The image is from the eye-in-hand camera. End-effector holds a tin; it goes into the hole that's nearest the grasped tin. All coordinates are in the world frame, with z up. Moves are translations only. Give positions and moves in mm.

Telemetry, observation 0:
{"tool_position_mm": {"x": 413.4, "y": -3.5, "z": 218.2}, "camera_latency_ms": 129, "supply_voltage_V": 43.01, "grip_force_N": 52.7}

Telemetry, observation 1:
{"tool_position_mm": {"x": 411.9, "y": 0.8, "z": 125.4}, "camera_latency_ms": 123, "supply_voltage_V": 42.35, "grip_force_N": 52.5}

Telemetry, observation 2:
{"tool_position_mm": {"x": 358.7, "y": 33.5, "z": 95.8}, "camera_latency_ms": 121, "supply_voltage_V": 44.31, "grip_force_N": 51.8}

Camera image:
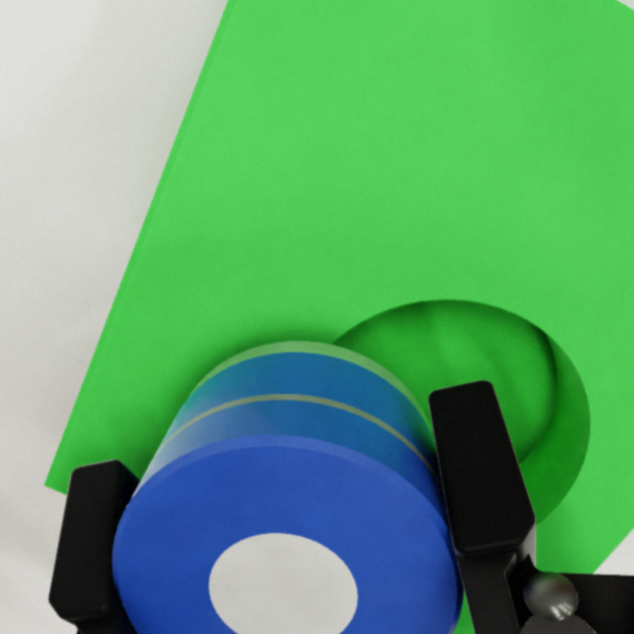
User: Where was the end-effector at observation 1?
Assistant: {"x": 411.9, "y": 0.8, "z": 125.4}
